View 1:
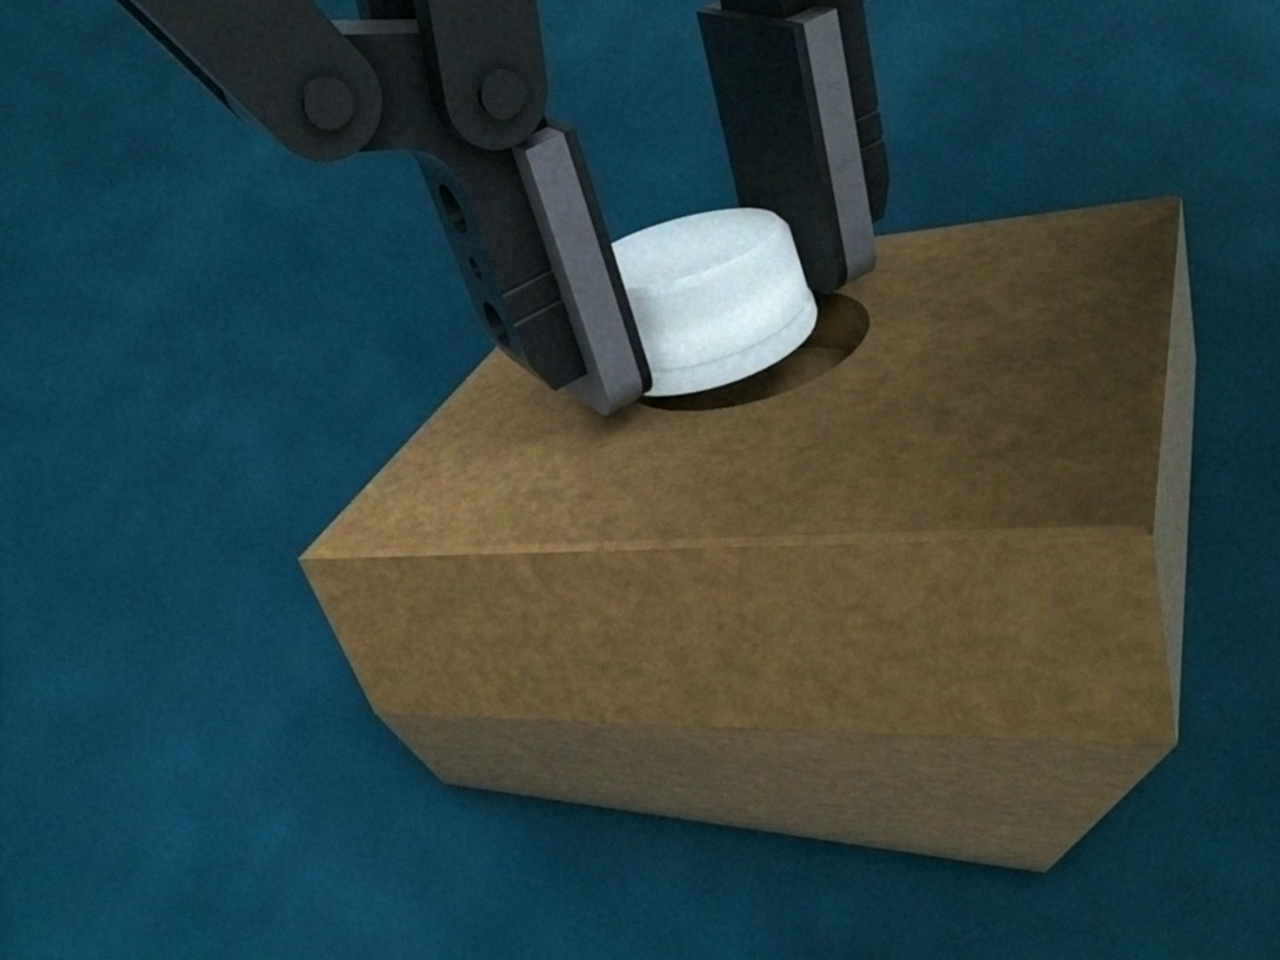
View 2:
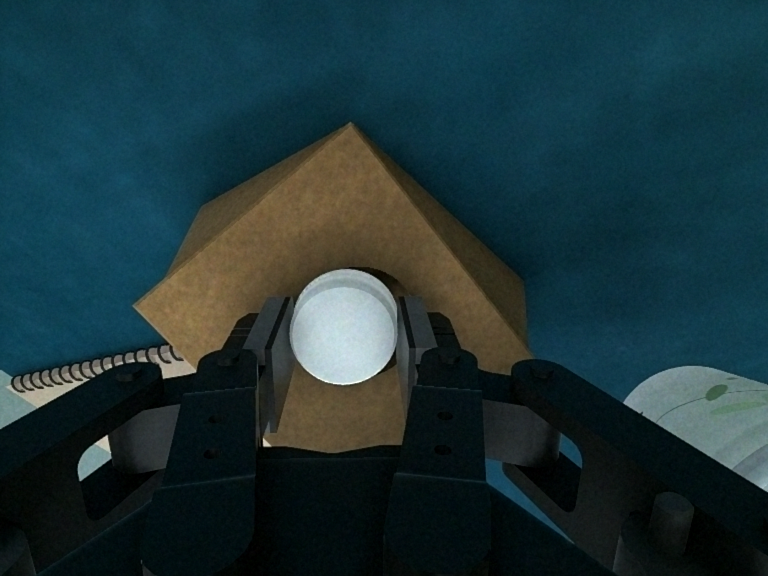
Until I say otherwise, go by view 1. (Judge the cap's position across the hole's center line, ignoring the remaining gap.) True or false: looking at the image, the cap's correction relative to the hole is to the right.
True
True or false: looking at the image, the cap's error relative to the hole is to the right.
False
